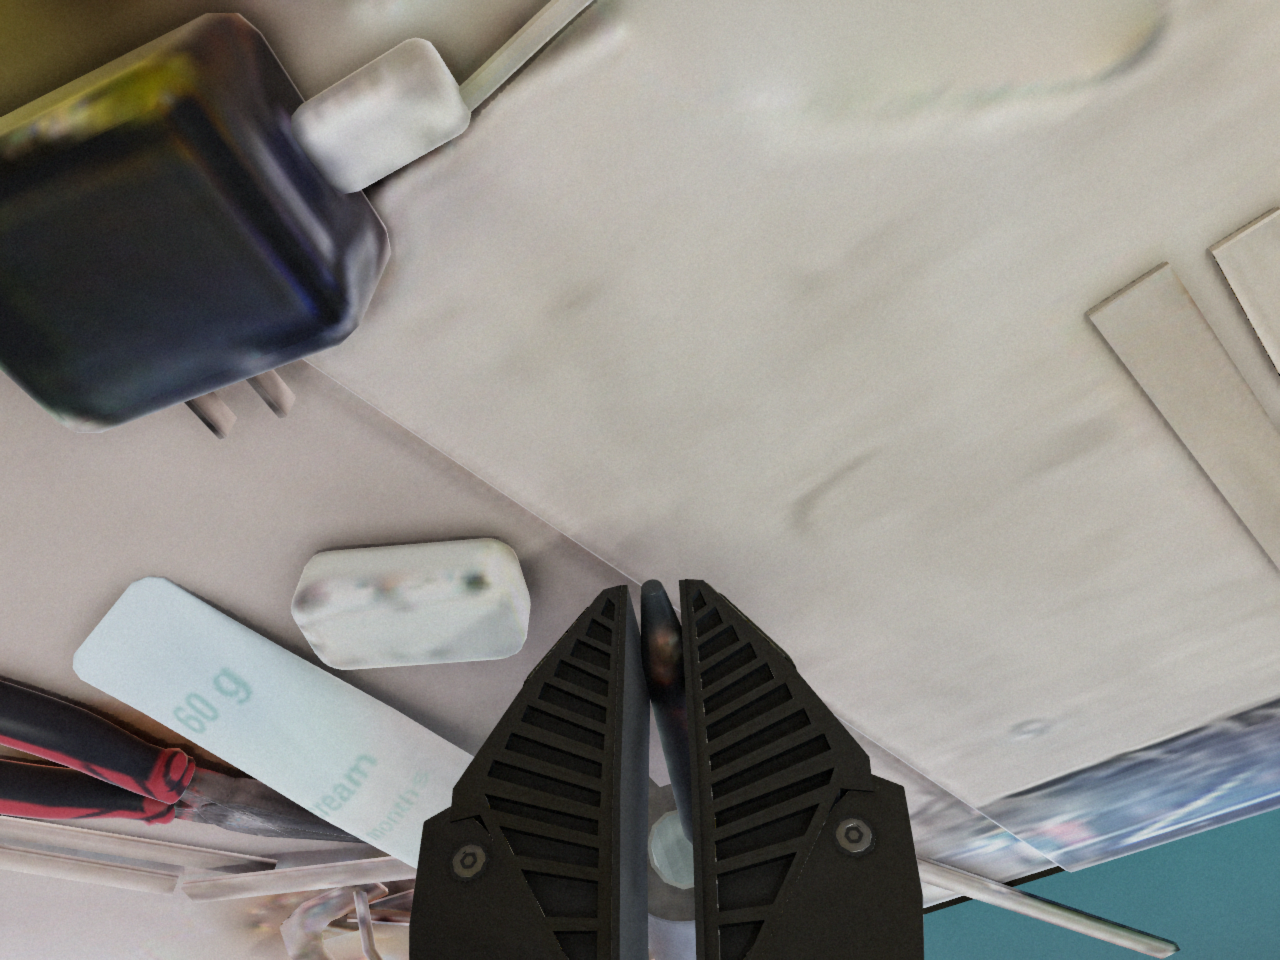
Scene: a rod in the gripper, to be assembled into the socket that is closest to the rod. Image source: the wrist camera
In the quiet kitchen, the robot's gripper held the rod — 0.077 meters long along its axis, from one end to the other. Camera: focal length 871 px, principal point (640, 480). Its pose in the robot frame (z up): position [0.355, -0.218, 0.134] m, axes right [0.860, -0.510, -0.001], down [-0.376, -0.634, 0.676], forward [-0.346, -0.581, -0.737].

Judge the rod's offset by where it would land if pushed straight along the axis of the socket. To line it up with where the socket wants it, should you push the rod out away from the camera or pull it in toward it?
Pull in
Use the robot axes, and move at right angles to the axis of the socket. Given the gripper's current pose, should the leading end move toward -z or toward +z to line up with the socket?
+z
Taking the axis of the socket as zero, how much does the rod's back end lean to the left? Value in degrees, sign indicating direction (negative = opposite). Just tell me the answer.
-2
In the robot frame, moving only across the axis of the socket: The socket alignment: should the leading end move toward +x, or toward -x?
-x
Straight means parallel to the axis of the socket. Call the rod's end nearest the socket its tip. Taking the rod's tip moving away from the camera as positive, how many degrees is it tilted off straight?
-5°
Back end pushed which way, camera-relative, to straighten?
Toward the camera.
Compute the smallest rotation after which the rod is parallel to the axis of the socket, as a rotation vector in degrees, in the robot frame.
[5, -2, 1]
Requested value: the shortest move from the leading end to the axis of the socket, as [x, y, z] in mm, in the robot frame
[-4.9, 1.8, 2.9]
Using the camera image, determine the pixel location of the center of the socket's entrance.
(683, 847)
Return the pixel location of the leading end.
(704, 828)
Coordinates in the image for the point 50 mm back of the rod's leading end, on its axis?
(673, 685)
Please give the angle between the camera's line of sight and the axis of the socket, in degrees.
26 degrees
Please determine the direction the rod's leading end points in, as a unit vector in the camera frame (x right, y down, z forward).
[0.16, 0.79, 0.60]
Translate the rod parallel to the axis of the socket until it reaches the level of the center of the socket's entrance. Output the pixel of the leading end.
(705, 833)
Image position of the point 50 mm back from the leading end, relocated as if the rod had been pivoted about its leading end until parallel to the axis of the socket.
(670, 706)
